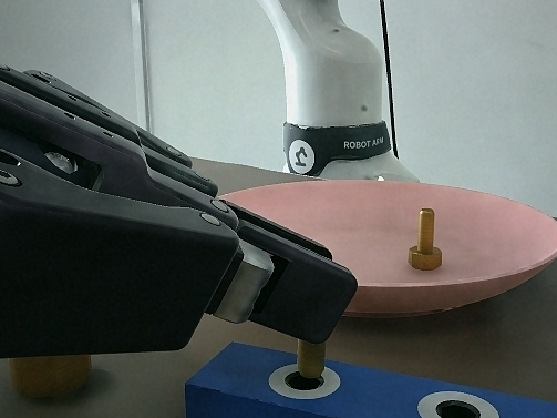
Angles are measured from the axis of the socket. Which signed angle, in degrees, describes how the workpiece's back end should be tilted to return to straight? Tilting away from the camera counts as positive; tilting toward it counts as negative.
+4.0°
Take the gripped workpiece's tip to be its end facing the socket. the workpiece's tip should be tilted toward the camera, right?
yes
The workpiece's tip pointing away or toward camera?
away
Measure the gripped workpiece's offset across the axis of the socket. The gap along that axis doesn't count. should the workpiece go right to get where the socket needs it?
no
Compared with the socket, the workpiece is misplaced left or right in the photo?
Right
